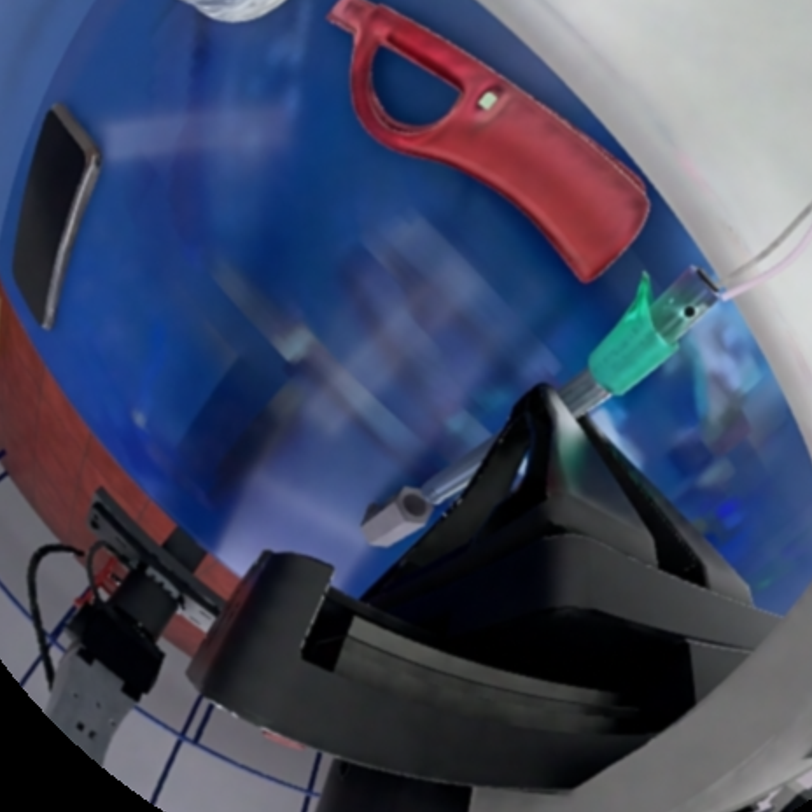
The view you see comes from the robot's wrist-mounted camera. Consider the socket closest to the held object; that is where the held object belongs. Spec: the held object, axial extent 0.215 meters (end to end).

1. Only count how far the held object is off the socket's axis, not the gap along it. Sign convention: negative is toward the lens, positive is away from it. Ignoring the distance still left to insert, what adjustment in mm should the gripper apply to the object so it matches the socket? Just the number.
4.6
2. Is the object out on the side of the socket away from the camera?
No
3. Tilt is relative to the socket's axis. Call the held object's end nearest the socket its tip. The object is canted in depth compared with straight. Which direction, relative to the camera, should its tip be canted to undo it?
Toward the camera
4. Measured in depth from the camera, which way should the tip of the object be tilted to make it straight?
Toward the camera
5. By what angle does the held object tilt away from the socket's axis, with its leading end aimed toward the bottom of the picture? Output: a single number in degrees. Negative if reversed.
-2
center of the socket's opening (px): x=414, y=505
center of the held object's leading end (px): x=430, y=494
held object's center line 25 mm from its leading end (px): x=462, y=473
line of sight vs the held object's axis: 34°
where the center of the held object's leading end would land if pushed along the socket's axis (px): x=408, y=510
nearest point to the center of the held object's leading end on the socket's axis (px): x=437, y=489
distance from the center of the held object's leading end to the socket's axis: 4.6 mm
